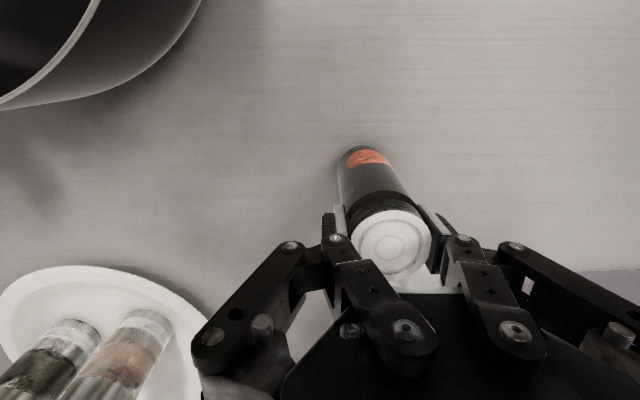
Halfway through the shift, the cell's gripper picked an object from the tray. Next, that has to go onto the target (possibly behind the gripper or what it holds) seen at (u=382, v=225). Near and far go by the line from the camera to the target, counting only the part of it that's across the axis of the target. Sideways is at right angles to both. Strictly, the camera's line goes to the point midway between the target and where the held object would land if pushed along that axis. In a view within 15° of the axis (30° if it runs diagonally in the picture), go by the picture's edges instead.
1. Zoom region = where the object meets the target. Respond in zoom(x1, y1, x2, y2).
zoom(310, 140, 480, 310)
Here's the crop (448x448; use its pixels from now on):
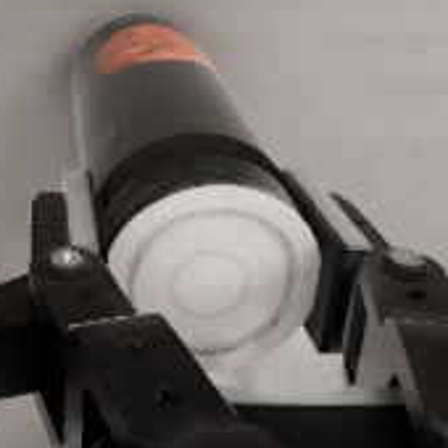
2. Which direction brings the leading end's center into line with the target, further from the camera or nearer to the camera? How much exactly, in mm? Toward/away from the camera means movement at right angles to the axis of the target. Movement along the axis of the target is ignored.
3.6 mm nearer
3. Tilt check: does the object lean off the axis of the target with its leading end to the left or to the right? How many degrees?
0.9 degrees left
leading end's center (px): (195, 247)
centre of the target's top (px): (190, 226)
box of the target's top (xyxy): [88, 132, 293, 309]
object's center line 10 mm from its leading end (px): (206, 276)
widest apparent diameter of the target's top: 206 px
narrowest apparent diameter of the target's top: 174 px
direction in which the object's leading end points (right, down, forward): [0.00, -0.43, 0.91]
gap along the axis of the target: 2.5 mm
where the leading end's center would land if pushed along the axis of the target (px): (193, 241)
